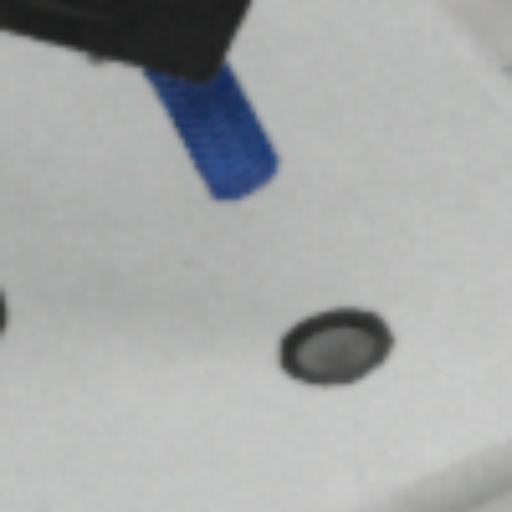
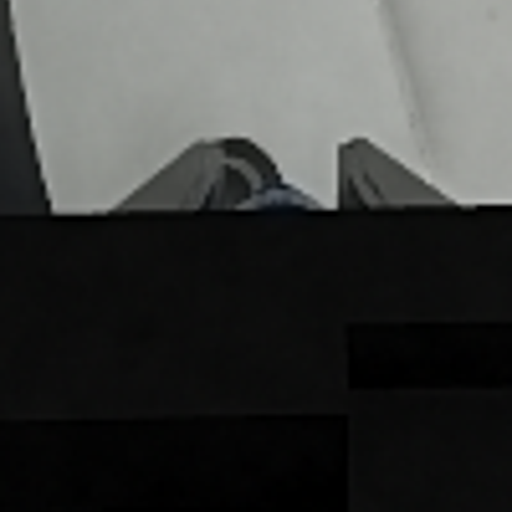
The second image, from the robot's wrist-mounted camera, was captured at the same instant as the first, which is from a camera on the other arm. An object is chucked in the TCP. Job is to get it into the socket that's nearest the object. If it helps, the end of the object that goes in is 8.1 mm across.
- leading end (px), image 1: (245, 179)
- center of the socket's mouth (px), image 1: (335, 346)
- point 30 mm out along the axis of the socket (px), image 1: (284, 133)
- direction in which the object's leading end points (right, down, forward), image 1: [0.27, 0.79, 0.55]
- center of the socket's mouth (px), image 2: (230, 196)
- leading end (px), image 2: (279, 227)
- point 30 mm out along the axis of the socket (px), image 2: (273, 169)
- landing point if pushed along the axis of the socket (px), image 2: (241, 244)
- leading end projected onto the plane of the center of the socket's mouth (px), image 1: (292, 364)

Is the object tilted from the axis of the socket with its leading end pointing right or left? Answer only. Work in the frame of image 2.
right

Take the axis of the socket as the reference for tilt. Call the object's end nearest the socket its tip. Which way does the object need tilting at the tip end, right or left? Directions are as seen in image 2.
Left

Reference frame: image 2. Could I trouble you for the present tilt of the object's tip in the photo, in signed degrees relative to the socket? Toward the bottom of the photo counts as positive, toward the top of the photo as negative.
-12.0°

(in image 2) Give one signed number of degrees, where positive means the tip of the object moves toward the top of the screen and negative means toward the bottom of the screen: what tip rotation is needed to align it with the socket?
-12.0

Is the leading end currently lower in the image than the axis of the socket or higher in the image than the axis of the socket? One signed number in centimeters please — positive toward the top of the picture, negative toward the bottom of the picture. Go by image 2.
-0.5

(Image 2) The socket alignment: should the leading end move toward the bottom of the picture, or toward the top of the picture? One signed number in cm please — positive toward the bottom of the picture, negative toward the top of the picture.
-0.5

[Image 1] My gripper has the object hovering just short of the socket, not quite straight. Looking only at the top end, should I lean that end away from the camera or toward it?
Toward the camera.
